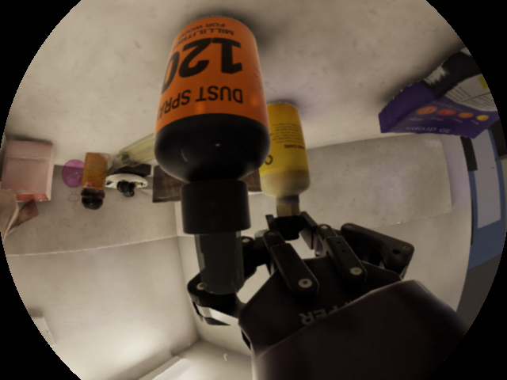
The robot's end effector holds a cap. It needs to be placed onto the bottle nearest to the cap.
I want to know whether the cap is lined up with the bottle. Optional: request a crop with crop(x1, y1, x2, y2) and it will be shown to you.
crop(240, 180, 340, 280)
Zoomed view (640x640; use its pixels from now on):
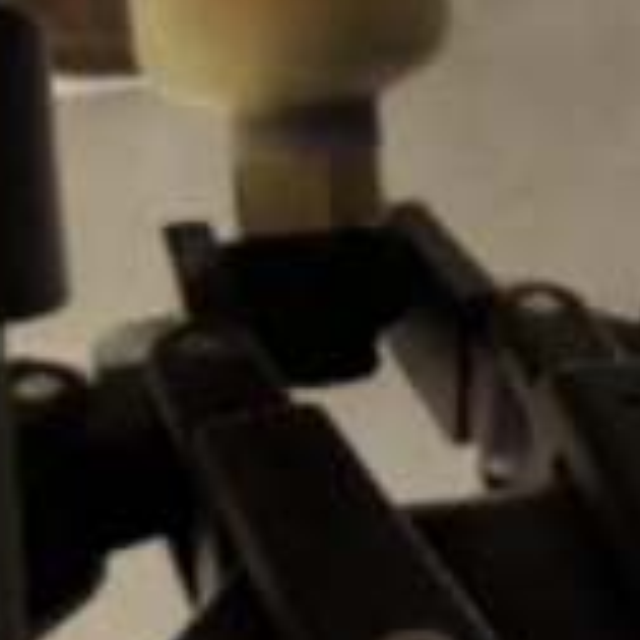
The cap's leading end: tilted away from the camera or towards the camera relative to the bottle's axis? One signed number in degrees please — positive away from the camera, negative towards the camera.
1
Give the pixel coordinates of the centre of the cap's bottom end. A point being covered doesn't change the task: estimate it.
[302, 235]
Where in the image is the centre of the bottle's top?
[313, 227]
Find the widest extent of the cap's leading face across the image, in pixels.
193
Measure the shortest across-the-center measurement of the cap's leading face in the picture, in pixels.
11
